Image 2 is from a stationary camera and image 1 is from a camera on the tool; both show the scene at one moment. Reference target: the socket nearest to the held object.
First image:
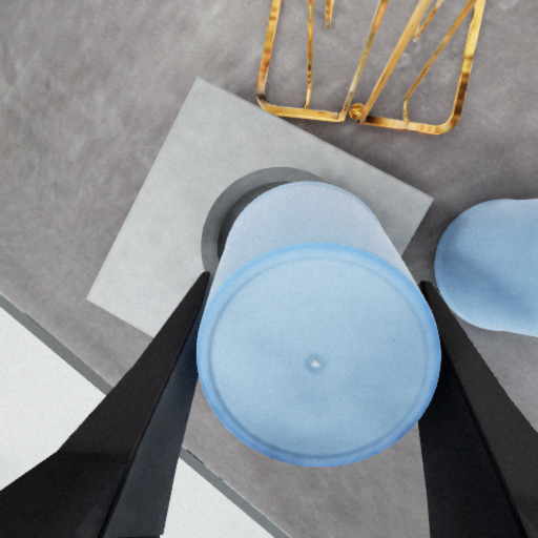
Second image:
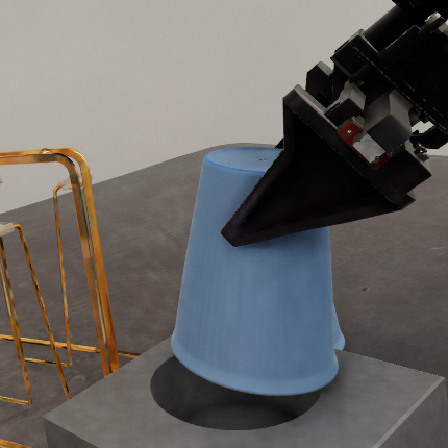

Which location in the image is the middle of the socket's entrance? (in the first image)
(278, 247)

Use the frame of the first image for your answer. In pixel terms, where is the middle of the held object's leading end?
(305, 265)

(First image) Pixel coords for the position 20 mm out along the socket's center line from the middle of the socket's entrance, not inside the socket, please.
(276, 246)

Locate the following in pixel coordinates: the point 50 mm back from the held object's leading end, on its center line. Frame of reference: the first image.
(308, 293)

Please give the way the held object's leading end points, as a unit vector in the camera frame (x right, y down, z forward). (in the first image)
[0.07, -0.22, 0.97]

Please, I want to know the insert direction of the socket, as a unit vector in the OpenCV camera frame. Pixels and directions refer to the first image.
[0.09, -0.04, 1.00]

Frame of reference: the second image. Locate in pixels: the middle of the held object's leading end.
(250, 351)

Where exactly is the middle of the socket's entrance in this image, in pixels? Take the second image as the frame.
(232, 381)

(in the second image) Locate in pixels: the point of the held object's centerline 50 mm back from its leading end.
(255, 264)

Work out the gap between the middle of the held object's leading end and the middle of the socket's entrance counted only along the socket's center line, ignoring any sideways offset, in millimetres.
10.0 mm

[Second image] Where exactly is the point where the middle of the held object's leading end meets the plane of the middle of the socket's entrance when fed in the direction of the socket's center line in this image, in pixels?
(253, 368)

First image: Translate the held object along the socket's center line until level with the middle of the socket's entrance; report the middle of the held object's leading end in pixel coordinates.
(305, 265)

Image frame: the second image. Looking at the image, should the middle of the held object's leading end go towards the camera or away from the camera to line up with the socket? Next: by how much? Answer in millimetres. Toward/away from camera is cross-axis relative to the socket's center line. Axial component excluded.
towards, 12.2 mm

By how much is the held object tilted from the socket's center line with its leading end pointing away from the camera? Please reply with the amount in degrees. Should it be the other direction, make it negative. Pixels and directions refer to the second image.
0.8

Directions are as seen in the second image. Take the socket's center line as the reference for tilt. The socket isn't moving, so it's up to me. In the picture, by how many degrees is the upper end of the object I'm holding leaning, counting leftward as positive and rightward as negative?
-10.1°

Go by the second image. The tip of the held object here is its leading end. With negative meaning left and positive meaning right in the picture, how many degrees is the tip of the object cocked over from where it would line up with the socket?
-10.1°

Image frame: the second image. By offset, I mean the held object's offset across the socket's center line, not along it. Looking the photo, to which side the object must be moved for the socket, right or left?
Left

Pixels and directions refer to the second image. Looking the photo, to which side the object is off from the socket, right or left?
Right
